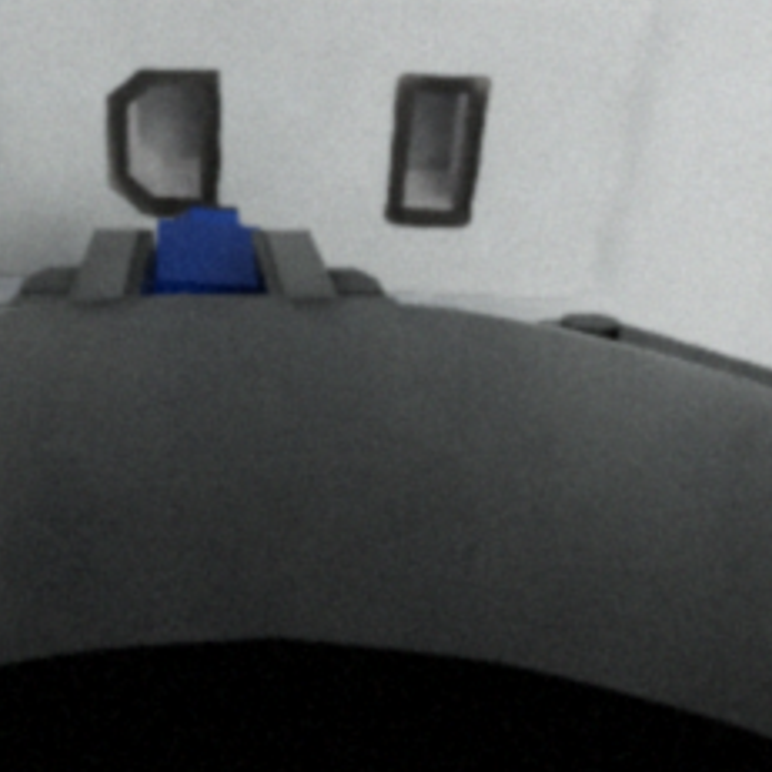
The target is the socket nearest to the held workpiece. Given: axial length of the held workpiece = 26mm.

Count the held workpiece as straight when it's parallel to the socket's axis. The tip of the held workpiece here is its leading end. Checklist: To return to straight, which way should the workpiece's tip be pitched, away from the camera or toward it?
The tip should be pitched 11° toward the camera.
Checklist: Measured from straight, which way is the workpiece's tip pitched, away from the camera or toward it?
The tip is pitched 11° away from the camera.
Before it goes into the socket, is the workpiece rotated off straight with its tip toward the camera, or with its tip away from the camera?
It's rotated with its tip away from the camera.
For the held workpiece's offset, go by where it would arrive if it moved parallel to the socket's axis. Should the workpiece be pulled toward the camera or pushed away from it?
pulled
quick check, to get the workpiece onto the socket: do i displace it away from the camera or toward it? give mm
toward the camera, 4 mm
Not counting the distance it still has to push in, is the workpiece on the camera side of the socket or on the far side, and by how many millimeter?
On the far side, 4 mm.
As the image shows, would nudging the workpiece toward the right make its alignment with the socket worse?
Yes
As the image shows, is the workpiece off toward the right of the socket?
Yes
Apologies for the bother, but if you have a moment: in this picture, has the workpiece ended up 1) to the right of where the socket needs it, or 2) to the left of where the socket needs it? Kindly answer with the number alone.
1
